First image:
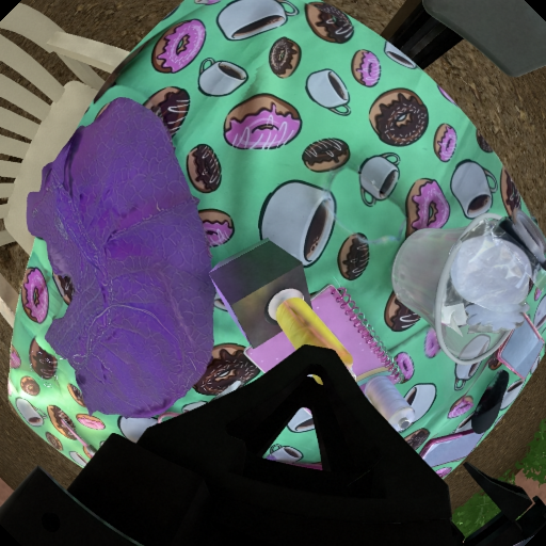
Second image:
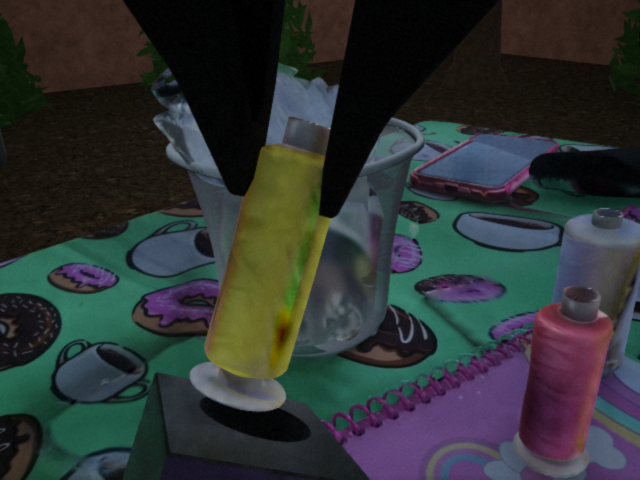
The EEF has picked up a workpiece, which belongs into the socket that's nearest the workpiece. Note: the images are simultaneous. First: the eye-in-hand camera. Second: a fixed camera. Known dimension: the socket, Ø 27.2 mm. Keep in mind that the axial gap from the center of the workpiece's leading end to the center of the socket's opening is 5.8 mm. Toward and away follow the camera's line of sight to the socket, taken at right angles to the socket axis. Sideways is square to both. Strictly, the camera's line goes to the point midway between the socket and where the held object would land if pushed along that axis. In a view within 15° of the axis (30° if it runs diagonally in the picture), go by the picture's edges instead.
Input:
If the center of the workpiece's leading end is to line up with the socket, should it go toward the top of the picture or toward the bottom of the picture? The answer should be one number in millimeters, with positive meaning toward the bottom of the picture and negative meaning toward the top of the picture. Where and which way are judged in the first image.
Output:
+2.2

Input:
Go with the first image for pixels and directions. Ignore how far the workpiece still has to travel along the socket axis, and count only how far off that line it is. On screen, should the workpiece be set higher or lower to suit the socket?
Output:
lower

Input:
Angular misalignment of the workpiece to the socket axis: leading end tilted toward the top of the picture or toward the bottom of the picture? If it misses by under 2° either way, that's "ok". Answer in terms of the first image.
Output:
Up

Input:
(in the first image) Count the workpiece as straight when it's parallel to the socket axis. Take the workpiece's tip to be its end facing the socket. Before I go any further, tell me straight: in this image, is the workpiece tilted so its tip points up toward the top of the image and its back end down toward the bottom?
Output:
Yes

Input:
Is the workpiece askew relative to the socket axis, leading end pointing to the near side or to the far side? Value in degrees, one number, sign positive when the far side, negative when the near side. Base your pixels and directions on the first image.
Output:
+6

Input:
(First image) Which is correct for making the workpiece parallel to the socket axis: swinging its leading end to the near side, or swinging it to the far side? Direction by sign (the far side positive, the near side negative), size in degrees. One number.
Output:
-6

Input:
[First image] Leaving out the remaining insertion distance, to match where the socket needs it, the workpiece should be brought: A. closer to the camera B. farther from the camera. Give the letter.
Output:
B

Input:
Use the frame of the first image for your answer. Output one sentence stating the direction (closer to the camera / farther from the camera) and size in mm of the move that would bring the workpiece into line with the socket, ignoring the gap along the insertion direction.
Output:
Move it 5.9 mm farther from the camera.
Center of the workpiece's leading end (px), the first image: [286, 304]
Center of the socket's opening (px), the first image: [283, 307]
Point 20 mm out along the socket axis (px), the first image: [301, 325]
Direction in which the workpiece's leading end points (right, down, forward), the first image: [-0.36, -0.44, 0.82]
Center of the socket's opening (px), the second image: [255, 416]
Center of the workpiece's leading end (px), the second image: [237, 387]
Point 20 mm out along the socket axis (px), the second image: [280, 335]
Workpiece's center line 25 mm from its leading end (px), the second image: [266, 286]
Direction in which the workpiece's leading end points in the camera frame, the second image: [-0.28, 0.95, 0.13]
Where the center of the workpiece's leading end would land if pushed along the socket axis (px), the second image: [230, 411]
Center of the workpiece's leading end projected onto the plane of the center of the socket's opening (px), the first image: [280, 300]

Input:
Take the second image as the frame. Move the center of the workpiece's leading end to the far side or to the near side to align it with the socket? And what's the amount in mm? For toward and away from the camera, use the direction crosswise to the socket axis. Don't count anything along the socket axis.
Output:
1.7 mm to the far side

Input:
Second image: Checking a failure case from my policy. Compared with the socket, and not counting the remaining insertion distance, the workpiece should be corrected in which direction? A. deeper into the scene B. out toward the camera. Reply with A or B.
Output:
A
